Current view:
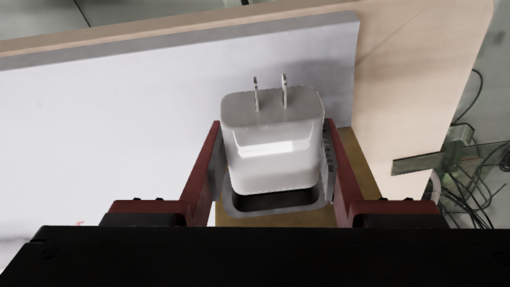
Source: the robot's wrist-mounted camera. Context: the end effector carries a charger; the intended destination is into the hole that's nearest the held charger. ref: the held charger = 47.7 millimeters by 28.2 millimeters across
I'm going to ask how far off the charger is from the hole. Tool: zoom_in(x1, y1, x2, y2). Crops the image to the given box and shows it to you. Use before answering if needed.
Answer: zoom_in(180, 37, 430, 287)
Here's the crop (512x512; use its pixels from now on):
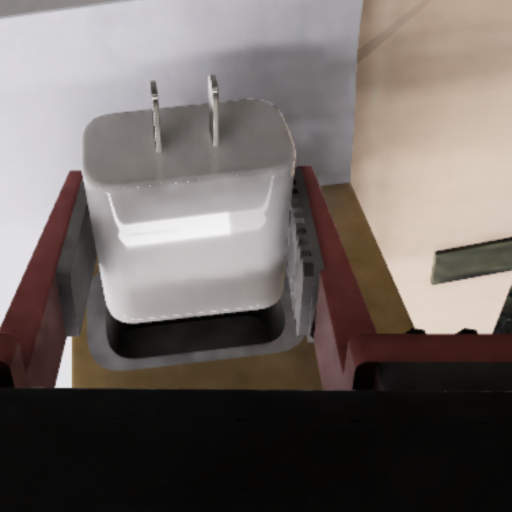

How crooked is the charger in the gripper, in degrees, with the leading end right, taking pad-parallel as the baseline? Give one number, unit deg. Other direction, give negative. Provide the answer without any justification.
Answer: +0.3

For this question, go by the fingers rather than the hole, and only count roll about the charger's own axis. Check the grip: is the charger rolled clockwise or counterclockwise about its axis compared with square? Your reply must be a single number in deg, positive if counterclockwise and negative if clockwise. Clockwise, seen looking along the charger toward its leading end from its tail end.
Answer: +7.8

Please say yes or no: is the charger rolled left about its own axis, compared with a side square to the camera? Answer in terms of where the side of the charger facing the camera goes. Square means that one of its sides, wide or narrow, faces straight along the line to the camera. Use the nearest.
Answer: No

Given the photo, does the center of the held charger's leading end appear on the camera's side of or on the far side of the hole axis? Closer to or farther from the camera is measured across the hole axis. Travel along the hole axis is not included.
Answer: Camera's side

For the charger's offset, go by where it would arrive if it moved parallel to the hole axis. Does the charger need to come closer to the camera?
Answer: No.
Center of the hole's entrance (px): (192, 306)
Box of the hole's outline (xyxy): [104, 259, 284, 358]
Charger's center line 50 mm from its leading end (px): (184, 133)
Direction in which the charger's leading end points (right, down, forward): [0.07, 0.72, 0.69]
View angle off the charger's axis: 41.0°
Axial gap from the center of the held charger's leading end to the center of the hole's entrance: 15.5 mm
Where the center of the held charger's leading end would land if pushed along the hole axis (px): (193, 315)
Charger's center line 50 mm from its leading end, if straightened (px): (183, 135)
